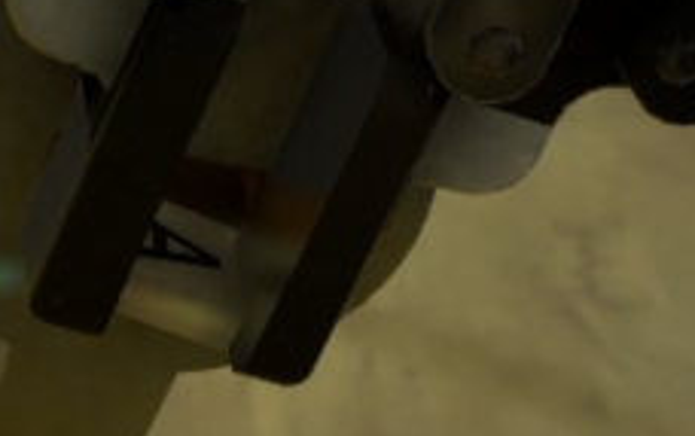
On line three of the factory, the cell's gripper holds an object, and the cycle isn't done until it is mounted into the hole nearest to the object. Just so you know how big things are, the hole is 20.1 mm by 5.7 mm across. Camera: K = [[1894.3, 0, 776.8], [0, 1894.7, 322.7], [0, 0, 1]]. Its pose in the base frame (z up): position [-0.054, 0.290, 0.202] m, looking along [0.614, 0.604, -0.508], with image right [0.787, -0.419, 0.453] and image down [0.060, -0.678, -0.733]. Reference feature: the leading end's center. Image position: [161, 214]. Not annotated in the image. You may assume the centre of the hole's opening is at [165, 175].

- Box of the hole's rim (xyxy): [65, 135, 262, 214]
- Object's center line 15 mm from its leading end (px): [167, 289]
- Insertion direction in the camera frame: [-0.27, -0.66, 0.71]
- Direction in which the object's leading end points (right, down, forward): [-0.29, -0.57, 0.77]
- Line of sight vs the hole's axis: 37°
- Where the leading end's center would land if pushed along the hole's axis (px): [160, 197]
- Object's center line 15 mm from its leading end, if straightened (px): [167, 302]

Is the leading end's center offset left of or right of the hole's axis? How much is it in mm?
Left, 0.7 mm

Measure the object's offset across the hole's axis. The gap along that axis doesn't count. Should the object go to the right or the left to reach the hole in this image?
The right

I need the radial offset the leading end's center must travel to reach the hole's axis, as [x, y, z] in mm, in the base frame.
[-0.3, 0.1, 3.1]

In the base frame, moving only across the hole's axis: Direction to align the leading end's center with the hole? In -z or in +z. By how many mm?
+z, 3.1 mm

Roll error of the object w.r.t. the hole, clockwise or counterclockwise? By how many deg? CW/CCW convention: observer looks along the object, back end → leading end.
Clockwise, 11°

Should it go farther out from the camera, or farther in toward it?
Farther in toward the camera, 3.0 mm.

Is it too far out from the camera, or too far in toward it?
Too far out from the camera, 3.0 mm.

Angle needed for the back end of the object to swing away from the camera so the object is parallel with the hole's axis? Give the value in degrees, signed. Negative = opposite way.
6

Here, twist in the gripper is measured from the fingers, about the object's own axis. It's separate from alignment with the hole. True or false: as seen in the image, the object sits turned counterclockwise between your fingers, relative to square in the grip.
False

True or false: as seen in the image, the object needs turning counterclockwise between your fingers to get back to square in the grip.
True

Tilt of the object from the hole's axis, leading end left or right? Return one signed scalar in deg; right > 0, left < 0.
0
